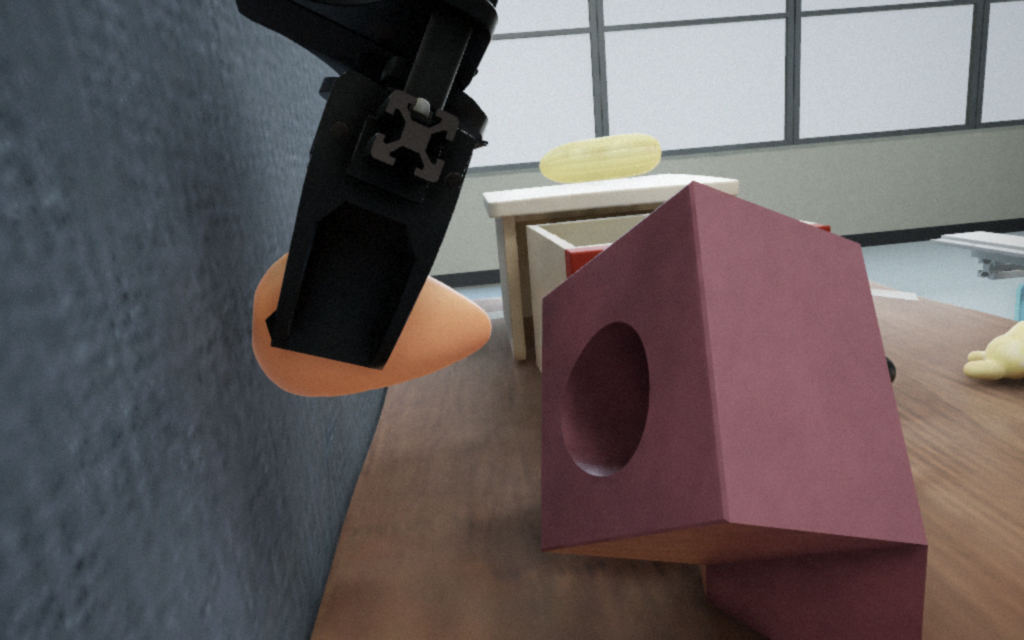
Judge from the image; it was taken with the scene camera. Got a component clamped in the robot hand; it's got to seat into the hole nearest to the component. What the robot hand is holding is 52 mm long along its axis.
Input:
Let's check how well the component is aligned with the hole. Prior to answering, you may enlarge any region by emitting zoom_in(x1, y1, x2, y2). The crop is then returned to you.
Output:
zoom_in(200, 50, 770, 620)
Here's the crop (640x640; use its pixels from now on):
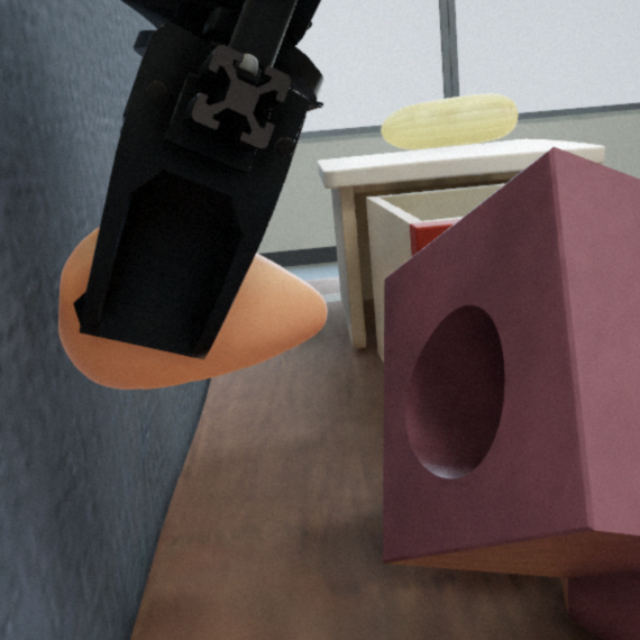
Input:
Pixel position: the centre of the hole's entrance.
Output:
[451, 391]
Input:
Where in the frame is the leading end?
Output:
[326, 312]
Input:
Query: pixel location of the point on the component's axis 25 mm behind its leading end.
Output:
[207, 308]
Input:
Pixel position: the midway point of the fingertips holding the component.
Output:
[127, 333]
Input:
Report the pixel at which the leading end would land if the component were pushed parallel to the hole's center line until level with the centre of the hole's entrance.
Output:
[422, 334]
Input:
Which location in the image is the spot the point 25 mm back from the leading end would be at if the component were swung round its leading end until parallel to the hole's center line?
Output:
[211, 286]
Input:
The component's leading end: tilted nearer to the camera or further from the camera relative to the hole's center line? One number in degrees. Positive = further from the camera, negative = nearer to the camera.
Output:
-5
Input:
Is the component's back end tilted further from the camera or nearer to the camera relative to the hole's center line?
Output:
further
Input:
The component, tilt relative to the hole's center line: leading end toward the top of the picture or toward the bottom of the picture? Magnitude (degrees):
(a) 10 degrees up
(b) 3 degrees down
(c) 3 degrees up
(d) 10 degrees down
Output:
a
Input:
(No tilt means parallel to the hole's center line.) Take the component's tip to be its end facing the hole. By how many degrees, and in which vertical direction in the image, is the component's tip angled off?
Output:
10° up
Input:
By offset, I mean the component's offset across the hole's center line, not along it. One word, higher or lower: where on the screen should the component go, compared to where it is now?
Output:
lower
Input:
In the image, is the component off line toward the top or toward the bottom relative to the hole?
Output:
Toward the top
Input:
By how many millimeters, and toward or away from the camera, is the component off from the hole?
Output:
16.2 mm away from the camera.
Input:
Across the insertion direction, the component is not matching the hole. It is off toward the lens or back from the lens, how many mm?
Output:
Back from the lens, 16.2 mm.
